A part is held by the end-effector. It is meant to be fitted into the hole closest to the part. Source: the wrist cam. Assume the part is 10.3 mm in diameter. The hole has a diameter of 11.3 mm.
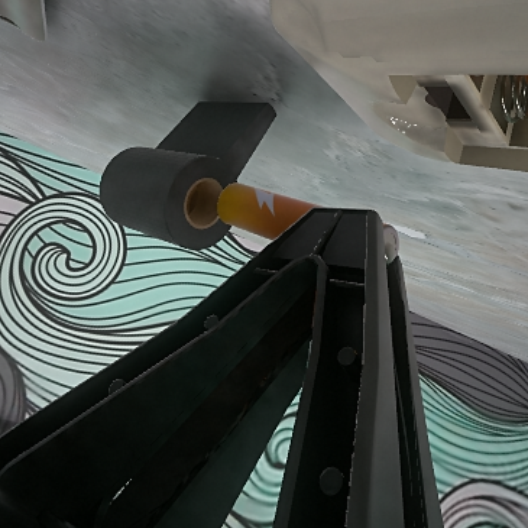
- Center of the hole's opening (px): [205, 203]
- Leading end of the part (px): [231, 202]
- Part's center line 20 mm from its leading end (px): [292, 222]
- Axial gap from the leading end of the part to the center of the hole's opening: 6.1 mm
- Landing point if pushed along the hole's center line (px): [215, 199]

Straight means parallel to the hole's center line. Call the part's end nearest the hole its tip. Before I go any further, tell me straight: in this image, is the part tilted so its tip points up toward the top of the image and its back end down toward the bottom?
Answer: Yes

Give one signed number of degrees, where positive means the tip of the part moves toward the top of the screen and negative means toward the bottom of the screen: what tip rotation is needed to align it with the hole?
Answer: -3

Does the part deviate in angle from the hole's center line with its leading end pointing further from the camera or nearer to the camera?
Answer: Nearer

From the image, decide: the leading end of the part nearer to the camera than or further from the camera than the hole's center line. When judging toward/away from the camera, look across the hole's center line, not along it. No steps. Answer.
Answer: Further

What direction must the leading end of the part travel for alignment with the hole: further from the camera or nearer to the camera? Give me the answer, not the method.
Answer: Nearer
